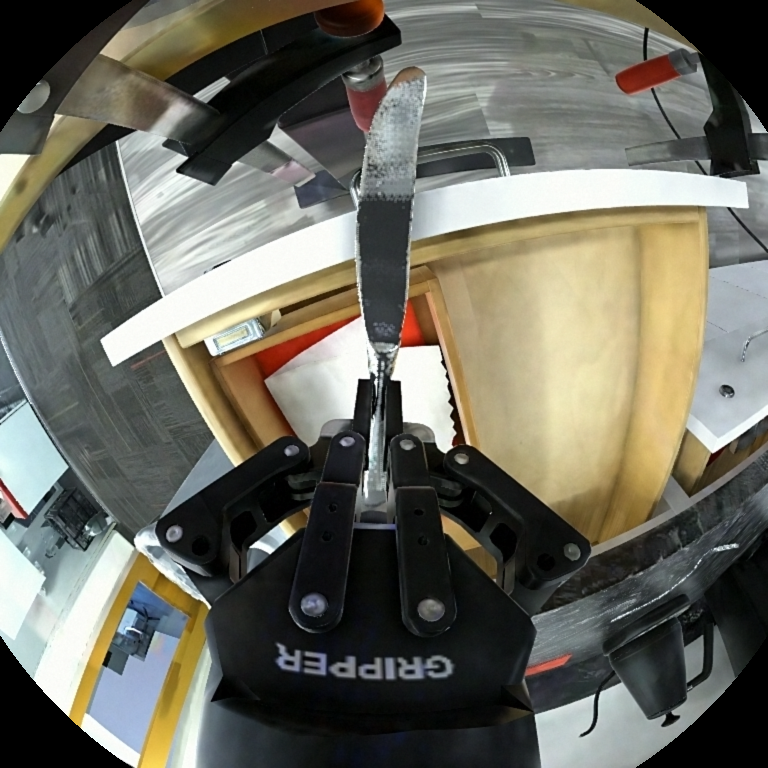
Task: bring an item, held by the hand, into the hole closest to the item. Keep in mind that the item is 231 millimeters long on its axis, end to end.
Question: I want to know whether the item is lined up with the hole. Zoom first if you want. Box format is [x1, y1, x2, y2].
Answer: [310, 420, 460, 570]
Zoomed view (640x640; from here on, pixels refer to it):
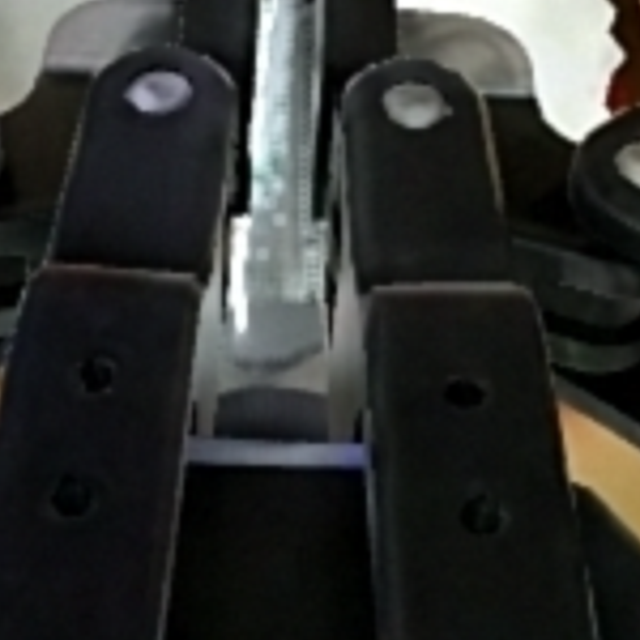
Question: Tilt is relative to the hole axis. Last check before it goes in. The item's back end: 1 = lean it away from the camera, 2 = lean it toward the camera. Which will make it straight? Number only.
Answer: 1
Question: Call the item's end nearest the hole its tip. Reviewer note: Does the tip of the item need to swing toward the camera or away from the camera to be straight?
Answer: The tip needs to swing 5.3° toward the camera.
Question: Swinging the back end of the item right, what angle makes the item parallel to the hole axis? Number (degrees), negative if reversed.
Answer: 0.0
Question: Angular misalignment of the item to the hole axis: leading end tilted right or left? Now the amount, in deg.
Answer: 0.0°
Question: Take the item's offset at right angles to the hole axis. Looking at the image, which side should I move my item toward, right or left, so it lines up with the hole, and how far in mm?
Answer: Right, 4.0 mm
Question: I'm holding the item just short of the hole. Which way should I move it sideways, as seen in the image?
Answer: Right.
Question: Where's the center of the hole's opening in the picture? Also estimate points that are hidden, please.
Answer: [282, 425]
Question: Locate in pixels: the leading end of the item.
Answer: [262, 364]
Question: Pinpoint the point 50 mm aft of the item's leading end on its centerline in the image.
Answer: [276, 143]
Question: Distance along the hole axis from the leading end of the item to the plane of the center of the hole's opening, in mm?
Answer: 12.2 mm
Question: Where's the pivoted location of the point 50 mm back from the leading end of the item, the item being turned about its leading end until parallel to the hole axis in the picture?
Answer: [279, 119]
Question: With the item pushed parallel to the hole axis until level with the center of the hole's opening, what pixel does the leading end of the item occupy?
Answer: [258, 411]
